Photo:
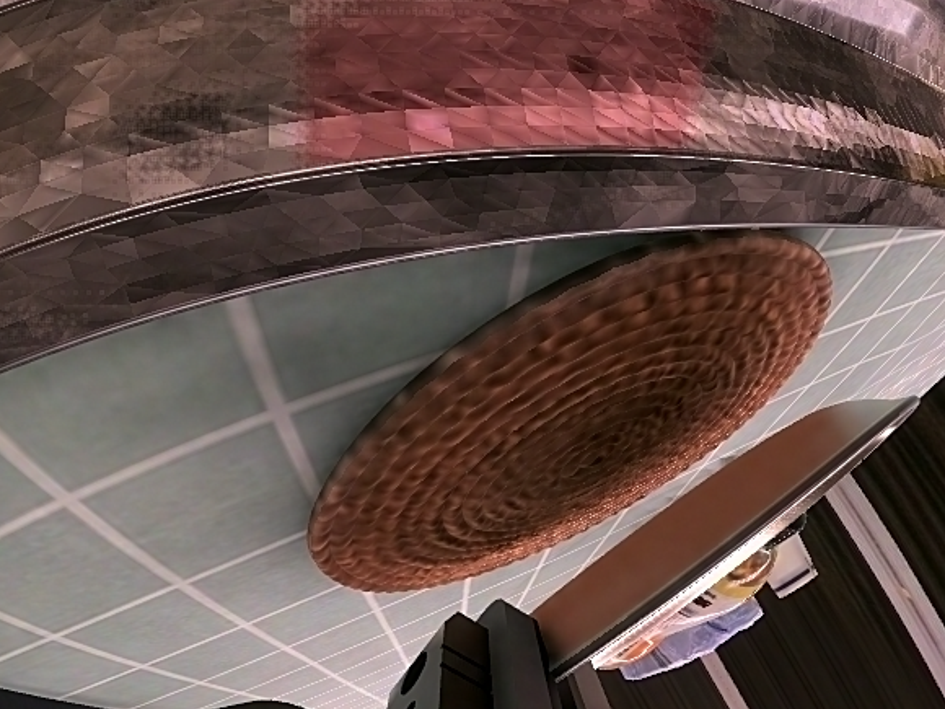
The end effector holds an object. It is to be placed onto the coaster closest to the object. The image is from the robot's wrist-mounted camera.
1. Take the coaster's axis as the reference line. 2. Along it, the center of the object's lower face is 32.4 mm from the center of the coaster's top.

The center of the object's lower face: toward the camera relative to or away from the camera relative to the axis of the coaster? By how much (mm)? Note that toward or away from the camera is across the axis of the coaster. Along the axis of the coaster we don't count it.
Toward, 14.0 mm
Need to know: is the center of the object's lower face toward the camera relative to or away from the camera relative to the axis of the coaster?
Toward
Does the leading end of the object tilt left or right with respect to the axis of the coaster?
Left
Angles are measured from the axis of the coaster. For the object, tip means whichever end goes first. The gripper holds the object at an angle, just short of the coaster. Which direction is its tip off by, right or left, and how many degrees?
Left, 6.6 degrees
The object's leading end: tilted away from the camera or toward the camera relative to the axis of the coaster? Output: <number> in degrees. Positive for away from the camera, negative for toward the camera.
0.6
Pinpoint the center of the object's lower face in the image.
[651, 560]
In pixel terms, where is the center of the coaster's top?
[601, 458]
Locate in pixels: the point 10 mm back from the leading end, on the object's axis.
[677, 593]
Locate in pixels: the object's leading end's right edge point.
[824, 422]
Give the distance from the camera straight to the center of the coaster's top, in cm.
15.8 cm
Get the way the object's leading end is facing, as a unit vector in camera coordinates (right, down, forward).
[-0.57, -0.75, 0.34]
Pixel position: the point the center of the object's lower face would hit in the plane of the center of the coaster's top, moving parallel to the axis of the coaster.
[586, 448]
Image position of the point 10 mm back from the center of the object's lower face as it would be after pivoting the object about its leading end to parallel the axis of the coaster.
[673, 596]
